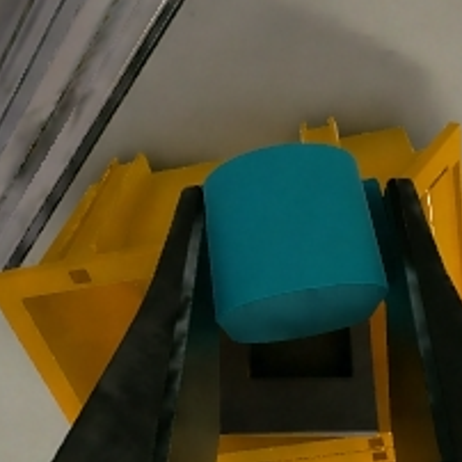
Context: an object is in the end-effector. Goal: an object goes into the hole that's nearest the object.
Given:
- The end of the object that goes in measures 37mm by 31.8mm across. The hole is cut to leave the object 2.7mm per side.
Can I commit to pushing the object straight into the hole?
No. Swing the object's rear end 5° toward the top of the picture, pivoting on its leading end. Twist it 9° clockwise, as seen from its rear end. Then guide it straight in.
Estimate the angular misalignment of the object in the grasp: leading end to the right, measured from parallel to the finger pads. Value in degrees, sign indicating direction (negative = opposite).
-1
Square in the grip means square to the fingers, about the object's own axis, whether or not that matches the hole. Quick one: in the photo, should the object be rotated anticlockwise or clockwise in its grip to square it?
It should be rotated clockwise in its grip.
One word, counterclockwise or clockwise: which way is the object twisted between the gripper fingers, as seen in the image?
counterclockwise
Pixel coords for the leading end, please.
(294,284)
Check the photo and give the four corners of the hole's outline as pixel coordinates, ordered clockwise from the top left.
(249,286), (346,284), (353,376), (246,378)
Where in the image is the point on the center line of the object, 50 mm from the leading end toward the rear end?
(290,233)
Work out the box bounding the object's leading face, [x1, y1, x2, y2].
[262, 231, 328, 342]
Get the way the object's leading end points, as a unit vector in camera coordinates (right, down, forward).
[0.03, 0.45, 0.89]
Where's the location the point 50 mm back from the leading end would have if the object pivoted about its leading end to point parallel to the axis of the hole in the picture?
(288,217)
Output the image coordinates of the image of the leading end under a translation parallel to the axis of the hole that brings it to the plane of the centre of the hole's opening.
(298,334)
